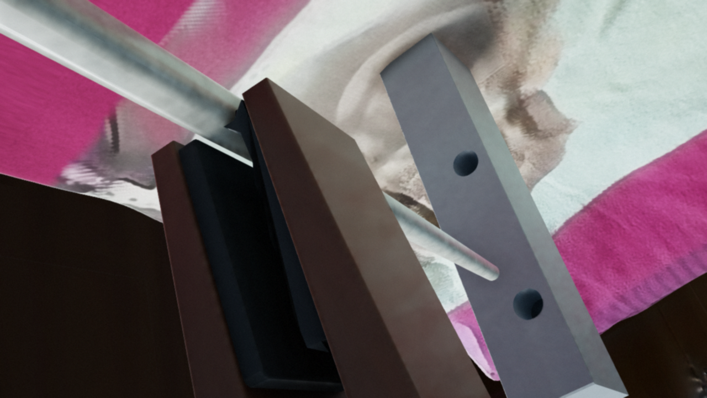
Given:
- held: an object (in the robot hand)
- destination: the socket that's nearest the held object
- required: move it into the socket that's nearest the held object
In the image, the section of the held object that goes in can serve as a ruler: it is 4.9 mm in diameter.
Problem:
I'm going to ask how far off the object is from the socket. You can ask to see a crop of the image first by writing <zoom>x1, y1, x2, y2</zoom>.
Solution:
<zoom>450, 200, 610, 360</zoom>
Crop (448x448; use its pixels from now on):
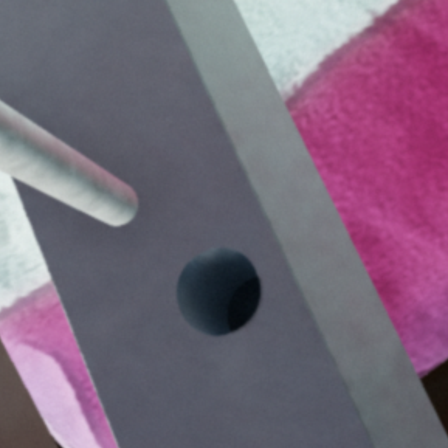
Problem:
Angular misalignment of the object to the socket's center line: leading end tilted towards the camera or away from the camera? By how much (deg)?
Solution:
10° away
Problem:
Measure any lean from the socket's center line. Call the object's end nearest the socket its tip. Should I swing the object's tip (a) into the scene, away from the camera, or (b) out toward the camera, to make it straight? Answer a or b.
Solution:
b
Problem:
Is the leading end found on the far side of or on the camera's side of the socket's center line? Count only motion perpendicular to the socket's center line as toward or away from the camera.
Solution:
Camera's side
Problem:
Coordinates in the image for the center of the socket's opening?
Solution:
(218, 291)
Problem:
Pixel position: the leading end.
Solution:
(119, 205)
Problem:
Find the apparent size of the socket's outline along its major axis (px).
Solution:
89
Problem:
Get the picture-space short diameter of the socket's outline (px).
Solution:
83
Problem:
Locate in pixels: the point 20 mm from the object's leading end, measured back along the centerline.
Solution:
(61, 172)
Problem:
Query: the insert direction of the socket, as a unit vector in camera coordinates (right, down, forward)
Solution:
[0.59, 0.30, 0.75]
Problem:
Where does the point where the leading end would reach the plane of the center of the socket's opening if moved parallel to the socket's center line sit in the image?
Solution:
(236, 265)
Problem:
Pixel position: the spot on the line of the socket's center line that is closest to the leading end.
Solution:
(99, 234)
